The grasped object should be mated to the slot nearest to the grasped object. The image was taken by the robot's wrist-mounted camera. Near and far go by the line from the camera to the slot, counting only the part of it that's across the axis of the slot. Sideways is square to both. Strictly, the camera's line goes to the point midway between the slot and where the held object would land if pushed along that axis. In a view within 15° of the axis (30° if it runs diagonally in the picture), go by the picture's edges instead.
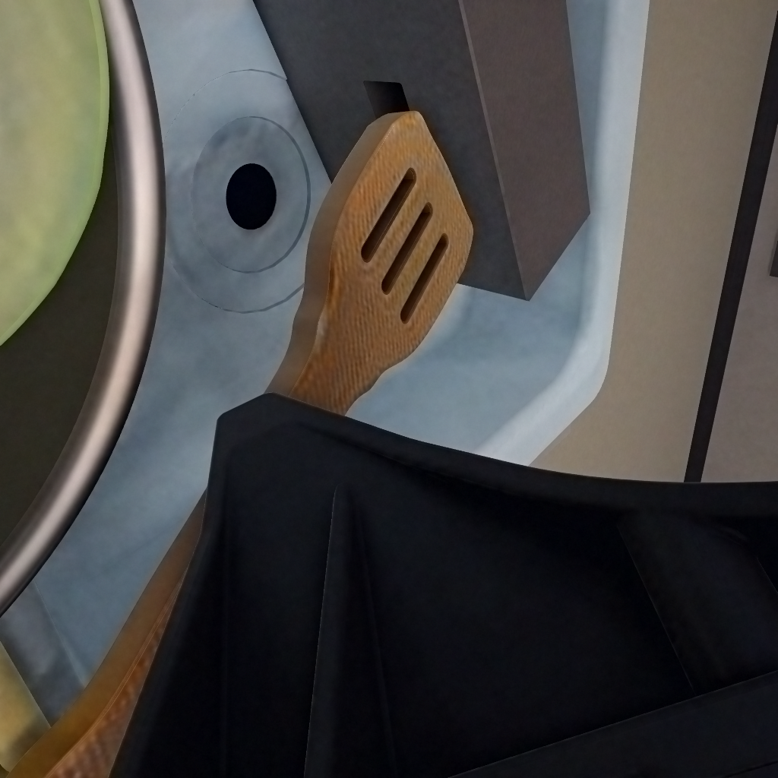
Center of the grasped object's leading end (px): (438, 172)
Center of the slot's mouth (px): (409, 166)
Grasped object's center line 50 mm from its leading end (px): (344, 338)
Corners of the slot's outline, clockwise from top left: (362, 80), (401, 82), (449, 239), (416, 232)
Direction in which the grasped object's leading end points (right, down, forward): [0.42, -0.82, 0.39]
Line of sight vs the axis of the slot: 53°
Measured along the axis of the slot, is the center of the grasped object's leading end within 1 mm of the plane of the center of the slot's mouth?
No
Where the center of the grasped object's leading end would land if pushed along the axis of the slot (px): (466, 140)
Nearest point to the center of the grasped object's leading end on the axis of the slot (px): (382, 196)
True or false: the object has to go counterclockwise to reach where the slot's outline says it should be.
False.
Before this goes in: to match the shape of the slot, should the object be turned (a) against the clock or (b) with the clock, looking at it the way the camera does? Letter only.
b
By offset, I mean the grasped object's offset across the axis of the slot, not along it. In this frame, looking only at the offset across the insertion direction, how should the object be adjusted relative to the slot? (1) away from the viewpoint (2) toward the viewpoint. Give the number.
1
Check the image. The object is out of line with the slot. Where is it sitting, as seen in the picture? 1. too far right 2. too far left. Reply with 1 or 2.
1
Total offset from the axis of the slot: 24 mm
